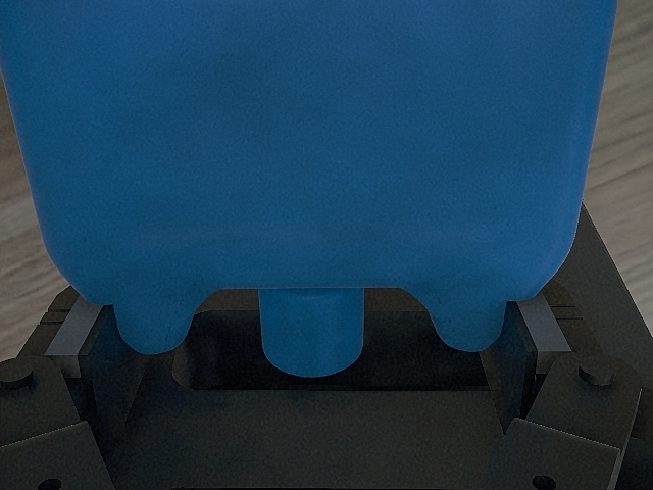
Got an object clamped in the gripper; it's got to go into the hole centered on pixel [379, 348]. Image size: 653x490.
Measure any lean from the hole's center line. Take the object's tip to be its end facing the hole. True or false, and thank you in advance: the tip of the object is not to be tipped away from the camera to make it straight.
False

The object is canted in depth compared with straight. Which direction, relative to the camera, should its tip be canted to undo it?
Away from the camera

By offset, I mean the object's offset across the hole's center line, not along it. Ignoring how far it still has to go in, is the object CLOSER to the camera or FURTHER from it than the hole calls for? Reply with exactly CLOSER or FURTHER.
CLOSER

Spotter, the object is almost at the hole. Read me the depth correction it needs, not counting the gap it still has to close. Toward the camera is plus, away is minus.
-10.8 mm

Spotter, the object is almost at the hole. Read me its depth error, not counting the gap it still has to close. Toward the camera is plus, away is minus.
+10.8 mm

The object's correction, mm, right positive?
13.5 mm

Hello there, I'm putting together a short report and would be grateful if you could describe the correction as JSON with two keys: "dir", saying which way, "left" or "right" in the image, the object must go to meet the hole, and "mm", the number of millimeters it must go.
{"dir": "right", "mm": 13.5}

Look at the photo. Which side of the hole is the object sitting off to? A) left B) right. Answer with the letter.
A
